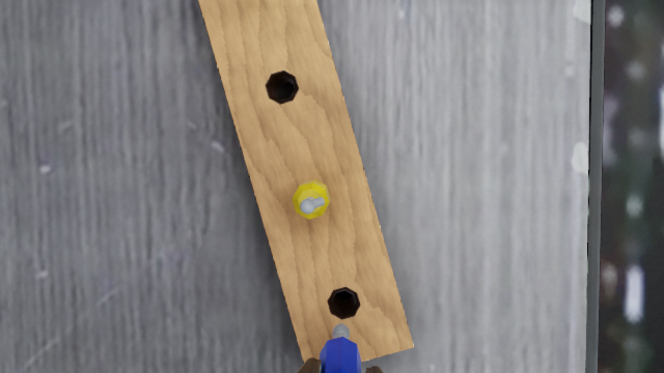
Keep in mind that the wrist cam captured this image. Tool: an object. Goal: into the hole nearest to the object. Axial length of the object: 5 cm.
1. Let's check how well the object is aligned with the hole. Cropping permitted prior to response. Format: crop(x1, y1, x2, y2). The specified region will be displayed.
crop(260, 233, 400, 373)
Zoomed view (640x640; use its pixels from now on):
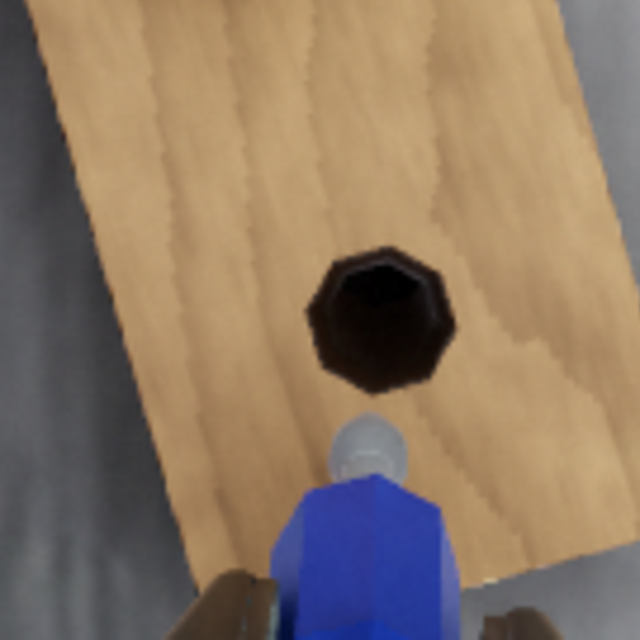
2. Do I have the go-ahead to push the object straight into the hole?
Not yet. Tilt the object's tail end 8° up in the image, pivoting on its leading end. Shift the object 0.7 mm right and 2.0 mm up in the image. Then push it straight in.
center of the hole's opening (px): (381, 321)
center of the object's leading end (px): (369, 423)
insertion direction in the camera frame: [0.01, -0.06, 1.00]
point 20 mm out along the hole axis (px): (382, 406)
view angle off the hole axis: 14°
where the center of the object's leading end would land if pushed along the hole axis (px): (369, 352)
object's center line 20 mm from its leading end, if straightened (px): (370, 531)
